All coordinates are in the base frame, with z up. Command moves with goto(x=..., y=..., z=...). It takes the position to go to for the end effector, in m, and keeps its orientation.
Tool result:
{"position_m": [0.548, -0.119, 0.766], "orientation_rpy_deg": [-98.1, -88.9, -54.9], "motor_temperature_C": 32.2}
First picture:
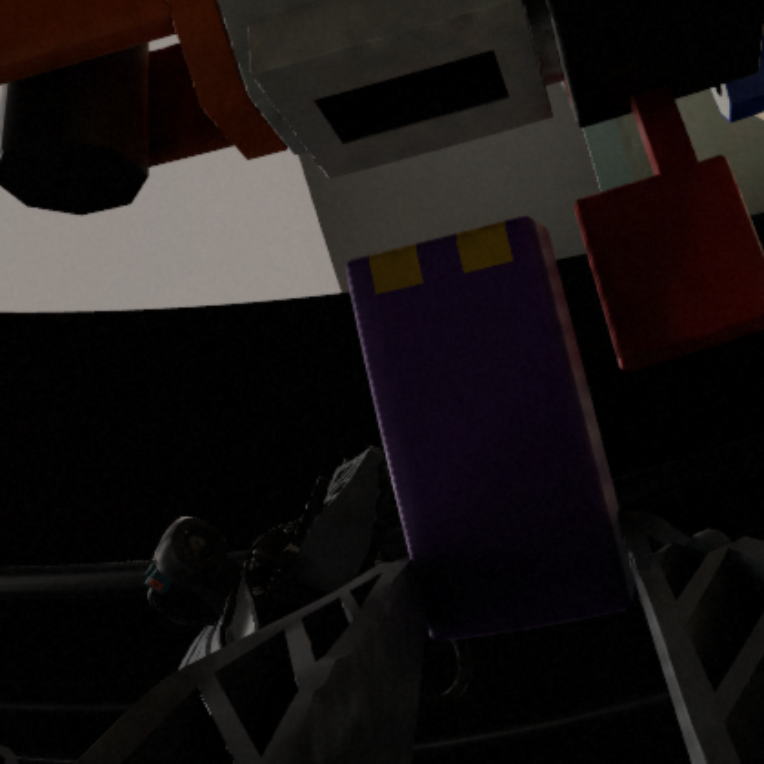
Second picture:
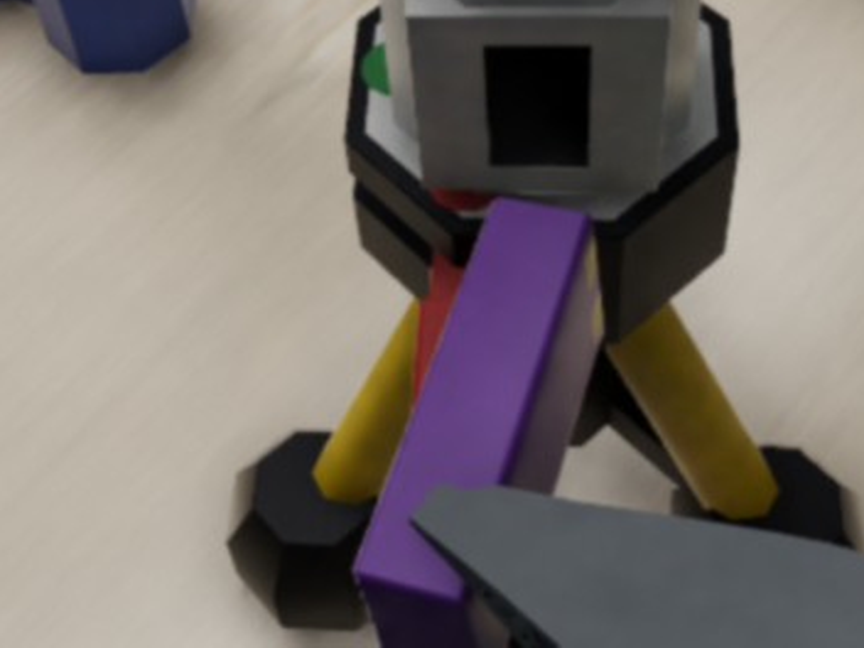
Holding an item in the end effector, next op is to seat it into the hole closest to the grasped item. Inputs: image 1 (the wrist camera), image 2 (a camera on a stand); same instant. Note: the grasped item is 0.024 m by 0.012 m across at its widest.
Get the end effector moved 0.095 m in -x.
goto(x=0.453, y=-0.119, z=0.766)

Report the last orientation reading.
[-98.1, -88.9, -54.9]
